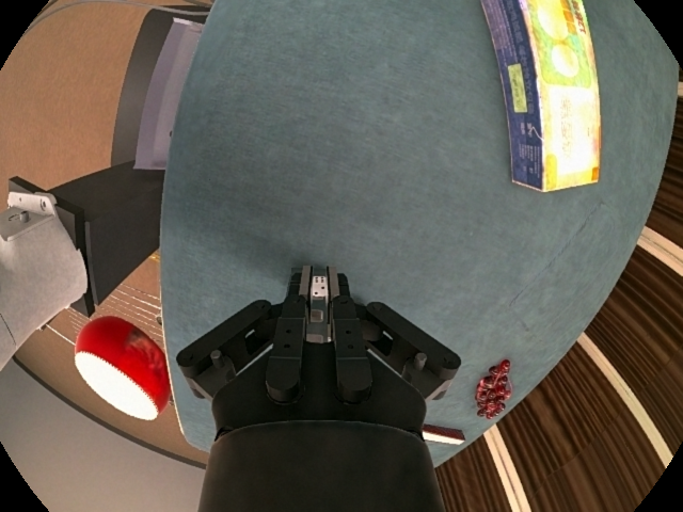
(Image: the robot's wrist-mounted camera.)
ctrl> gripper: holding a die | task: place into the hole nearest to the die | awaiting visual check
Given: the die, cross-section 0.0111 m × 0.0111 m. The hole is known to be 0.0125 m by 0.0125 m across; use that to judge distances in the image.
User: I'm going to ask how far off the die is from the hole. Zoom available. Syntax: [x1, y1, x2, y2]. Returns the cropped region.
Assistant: [270, 240, 380, 350]
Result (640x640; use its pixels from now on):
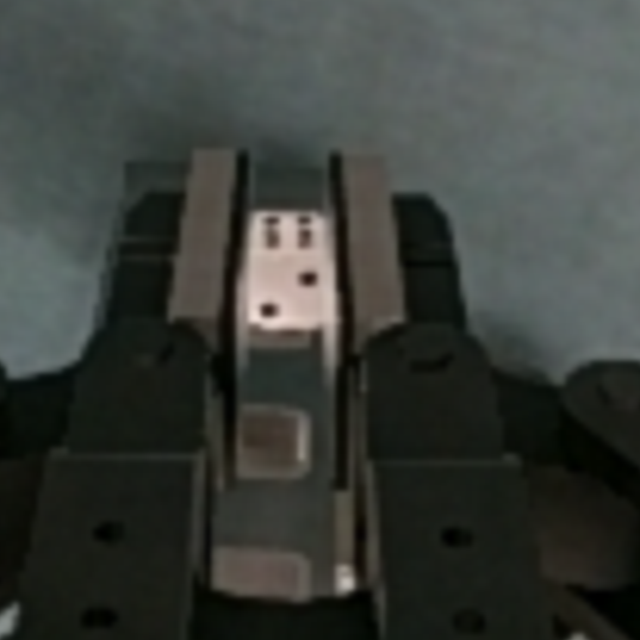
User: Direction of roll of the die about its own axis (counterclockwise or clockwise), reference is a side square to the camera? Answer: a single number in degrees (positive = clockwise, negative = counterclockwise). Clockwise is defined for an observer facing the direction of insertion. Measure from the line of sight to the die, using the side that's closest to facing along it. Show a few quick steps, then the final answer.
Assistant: Across its leading end, its midline runs from (243, 307) to (330, 307)
Square to the camera, that would run from (243, 306) to (330, 308)
So it's rolled about 1° counterclockwise
=> -1
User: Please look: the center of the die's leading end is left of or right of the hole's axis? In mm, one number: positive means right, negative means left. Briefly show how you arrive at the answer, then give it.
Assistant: Leading end at (287, 307), hole at (253, 441)
Gap along the axis ≈ 20.5 mm
Pushed straight in, it lands at (283, 436)
Its miss has a component of 30.5 px right
Scale that way ≈ 7.71 px/mm
Offset = 30.5 / 7.71 = 4.0 mm
=> 4.0
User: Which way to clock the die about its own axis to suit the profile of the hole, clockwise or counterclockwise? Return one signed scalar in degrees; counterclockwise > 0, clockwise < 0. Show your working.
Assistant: Across its leading end, its midline runs from (243, 307) to (330, 307)
Matched to the hole, that would run from (243, 306) to (330, 308)
So it's rolled about 2° counterclockwise
=> -2
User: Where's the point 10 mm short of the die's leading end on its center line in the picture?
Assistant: (288, 238)
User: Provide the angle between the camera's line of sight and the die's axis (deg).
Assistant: 56
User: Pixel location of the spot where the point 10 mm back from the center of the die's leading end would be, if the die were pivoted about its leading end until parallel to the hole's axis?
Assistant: (289, 238)
